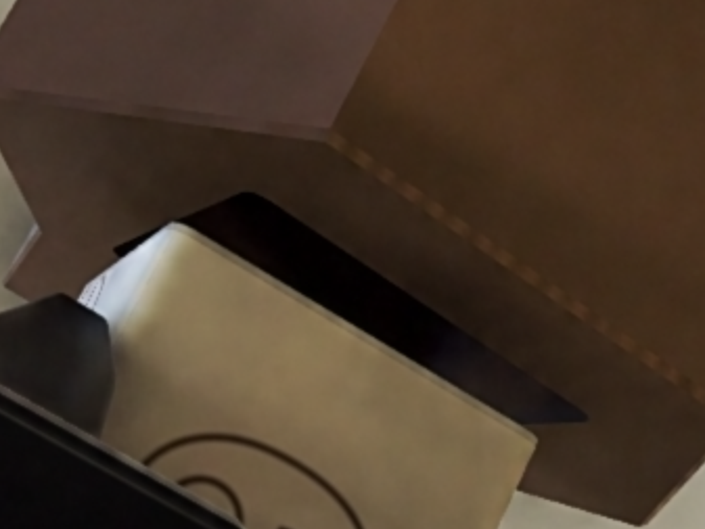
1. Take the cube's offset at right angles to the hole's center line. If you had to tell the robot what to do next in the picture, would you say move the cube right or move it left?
I'd say move it right.
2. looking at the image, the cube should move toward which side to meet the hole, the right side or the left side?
the right side
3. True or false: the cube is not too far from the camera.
True
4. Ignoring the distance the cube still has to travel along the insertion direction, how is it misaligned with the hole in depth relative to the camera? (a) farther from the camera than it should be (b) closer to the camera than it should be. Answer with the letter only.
b
